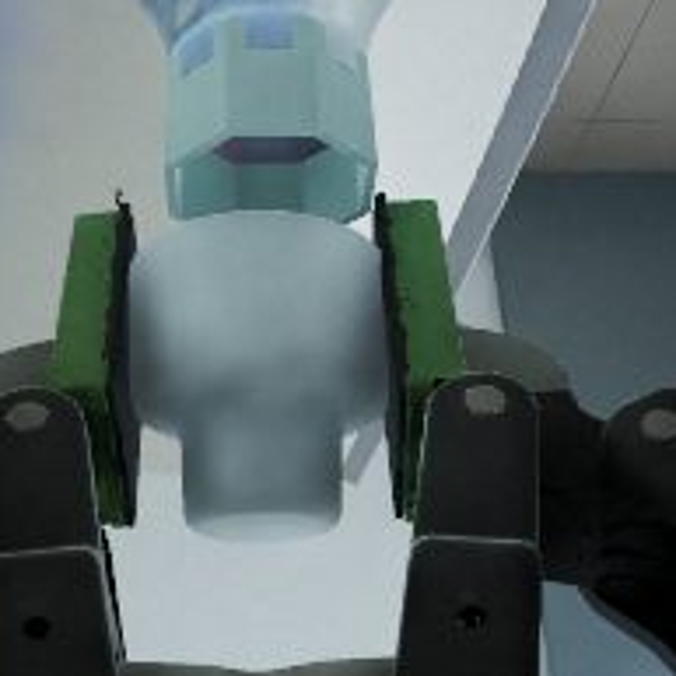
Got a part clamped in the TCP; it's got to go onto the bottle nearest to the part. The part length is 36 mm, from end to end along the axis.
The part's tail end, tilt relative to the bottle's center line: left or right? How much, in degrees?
0.0°

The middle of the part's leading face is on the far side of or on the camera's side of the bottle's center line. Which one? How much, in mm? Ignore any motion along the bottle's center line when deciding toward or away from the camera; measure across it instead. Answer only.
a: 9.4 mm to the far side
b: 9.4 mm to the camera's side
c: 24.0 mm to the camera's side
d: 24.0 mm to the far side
a

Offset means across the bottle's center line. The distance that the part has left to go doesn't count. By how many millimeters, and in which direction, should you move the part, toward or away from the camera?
9.4 mm toward the camera

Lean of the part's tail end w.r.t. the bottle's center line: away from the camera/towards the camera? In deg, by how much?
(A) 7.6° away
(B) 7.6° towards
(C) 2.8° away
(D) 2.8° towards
C
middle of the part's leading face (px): [257, 269]
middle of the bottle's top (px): [270, 191]
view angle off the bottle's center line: 56.2°
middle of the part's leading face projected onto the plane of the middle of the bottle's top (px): [257, 230]
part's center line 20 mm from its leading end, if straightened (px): [260, 405]
